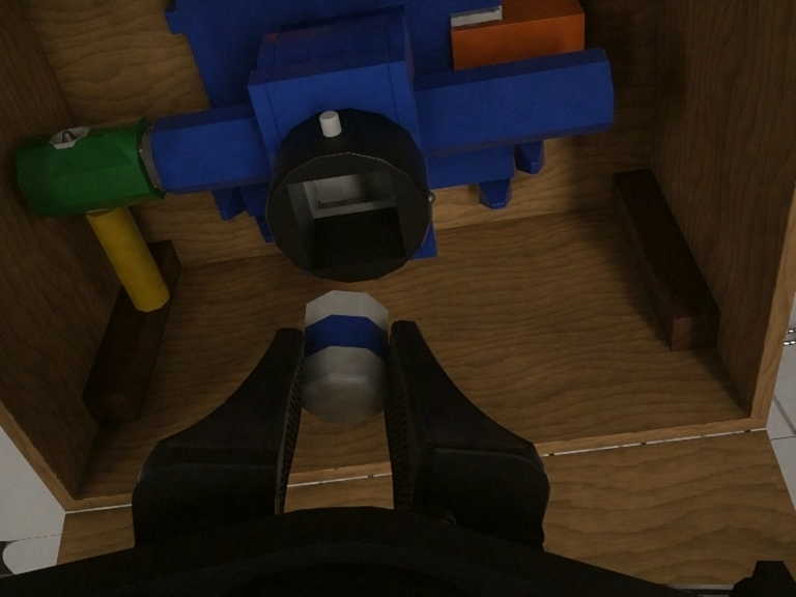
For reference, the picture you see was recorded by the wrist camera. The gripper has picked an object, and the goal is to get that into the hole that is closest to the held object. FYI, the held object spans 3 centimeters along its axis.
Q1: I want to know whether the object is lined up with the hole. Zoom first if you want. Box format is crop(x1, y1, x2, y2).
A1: crop(210, 150, 550, 490)
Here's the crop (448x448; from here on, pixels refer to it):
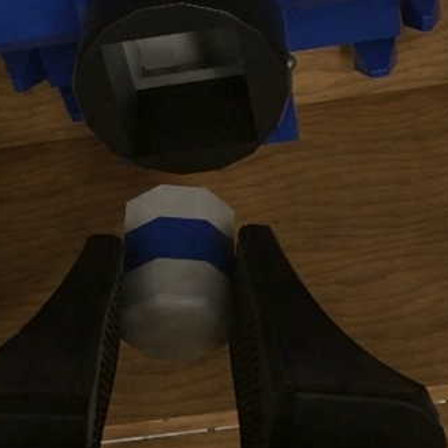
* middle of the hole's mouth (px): (182, 95)
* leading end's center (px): (178, 212)
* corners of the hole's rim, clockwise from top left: (98, 45), (236, 24), (259, 141), (132, 158)
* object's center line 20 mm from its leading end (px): (176, 292)
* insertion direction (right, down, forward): [-0.03, -0.66, 0.75]
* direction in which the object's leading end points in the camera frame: [-0.02, -0.77, 0.64]
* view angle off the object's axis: 51°
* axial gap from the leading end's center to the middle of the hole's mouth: 18.3 mm
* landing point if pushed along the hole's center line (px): (180, 157)
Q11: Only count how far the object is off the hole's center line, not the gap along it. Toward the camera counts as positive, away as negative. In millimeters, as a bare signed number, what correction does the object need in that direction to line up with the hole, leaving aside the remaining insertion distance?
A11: 16.9
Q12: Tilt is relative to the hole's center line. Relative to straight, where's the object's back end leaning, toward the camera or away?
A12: It's leaning away from the camera.
